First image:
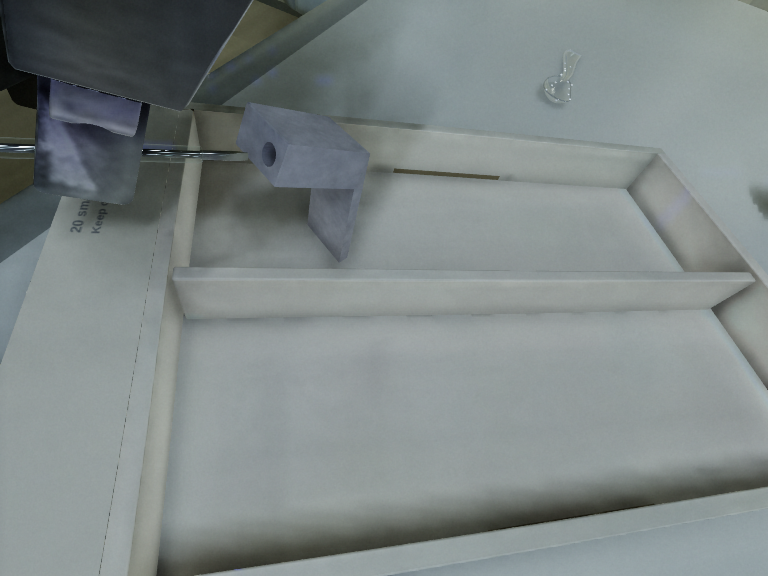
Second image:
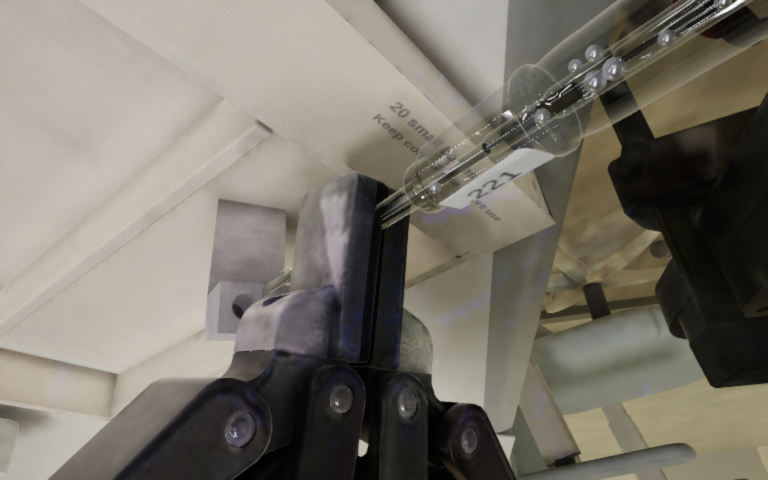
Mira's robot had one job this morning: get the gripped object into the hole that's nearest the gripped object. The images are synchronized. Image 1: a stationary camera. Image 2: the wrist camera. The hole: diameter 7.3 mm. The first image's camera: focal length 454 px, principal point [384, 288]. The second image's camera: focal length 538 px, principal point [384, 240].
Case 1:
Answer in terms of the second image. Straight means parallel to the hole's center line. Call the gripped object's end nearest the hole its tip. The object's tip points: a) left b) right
a
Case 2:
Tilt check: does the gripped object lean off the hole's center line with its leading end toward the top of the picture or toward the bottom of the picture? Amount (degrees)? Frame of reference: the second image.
down, 12°
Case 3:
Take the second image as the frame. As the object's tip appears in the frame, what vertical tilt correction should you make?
Tip tilted up
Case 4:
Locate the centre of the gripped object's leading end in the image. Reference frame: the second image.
[262, 293]
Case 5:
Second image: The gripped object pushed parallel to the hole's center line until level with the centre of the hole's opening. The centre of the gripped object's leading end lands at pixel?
[259, 295]
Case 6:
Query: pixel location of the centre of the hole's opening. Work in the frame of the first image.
[268, 154]
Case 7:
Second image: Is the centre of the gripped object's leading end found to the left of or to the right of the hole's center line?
right
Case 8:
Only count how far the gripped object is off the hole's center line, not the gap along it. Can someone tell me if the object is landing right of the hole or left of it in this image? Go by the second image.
It's landing right of it.
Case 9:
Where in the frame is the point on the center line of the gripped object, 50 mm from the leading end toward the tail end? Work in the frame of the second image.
[377, 218]
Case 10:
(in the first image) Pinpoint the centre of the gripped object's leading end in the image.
[247, 156]
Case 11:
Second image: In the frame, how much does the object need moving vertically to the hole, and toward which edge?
3 mm, toward the bottom edge
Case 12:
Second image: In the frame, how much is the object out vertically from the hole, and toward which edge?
3 mm, toward the top edge
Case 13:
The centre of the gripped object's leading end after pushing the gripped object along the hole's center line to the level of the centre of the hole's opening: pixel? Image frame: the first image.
[259, 157]
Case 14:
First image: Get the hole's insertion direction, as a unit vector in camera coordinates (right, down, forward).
[0.67, -0.14, 0.73]
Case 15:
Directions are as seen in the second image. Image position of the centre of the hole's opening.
[245, 306]
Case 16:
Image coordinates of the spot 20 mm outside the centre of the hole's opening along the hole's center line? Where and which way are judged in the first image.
[205, 148]
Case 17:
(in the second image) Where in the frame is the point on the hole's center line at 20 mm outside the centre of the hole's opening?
[259, 297]
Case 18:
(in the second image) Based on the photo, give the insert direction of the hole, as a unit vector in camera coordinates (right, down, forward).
[-0.40, 0.22, 0.89]
